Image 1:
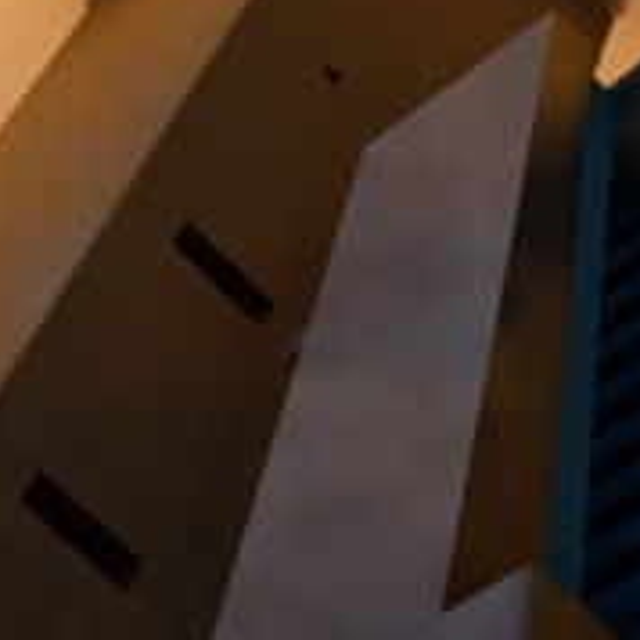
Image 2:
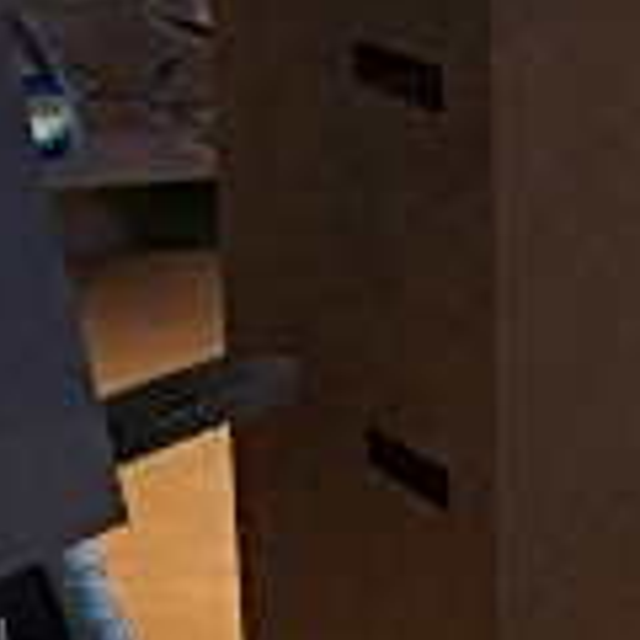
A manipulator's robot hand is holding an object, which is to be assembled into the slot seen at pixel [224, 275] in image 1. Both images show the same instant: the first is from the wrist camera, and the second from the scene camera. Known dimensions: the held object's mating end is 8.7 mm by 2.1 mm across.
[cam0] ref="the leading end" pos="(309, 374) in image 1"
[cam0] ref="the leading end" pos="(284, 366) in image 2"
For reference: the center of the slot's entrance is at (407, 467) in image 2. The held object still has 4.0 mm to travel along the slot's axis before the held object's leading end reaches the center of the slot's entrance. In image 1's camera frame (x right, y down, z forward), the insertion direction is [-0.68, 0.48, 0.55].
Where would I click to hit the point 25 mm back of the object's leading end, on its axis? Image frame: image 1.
(566, 202)
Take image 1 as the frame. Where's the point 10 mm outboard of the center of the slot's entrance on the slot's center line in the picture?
(314, 218)
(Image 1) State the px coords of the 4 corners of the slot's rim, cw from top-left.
(186, 219), (276, 305), (263, 330), (172, 243)
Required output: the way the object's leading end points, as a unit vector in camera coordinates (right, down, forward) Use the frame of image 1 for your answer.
[-0.69, 0.55, 0.47]
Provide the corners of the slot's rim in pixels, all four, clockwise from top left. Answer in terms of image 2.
(365, 423), (450, 472), (450, 513), (367, 463)
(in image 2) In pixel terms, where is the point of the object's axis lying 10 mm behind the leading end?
(145, 417)
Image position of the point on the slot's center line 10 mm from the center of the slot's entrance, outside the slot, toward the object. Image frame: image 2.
(266, 507)
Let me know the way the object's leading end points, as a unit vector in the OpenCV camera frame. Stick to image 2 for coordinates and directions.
[0.80, -0.29, 0.53]
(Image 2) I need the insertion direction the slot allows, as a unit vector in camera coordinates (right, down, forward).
[0.82, -0.20, 0.54]
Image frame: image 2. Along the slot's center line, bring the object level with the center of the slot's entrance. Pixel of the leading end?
(338, 352)
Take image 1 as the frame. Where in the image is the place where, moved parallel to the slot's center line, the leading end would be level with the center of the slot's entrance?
(273, 394)
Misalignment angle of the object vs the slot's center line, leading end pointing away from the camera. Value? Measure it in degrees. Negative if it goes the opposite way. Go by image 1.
-5
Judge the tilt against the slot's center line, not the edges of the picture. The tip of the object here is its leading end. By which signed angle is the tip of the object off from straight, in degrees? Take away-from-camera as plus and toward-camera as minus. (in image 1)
-5°
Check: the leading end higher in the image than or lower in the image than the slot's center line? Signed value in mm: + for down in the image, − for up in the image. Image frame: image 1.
9.1
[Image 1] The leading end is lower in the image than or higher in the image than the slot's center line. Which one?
Lower
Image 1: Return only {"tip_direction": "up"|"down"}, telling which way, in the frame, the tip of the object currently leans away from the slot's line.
{"tip_direction": "down"}
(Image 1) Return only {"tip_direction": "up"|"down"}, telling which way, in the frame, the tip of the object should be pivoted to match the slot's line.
{"tip_direction": "up"}
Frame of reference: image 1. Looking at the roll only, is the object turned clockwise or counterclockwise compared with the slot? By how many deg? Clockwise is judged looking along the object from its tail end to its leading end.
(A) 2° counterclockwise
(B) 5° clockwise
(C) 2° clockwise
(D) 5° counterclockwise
D
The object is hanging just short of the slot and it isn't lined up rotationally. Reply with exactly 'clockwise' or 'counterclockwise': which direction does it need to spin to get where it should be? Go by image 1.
clockwise
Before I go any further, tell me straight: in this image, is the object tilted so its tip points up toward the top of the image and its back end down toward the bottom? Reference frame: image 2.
Yes
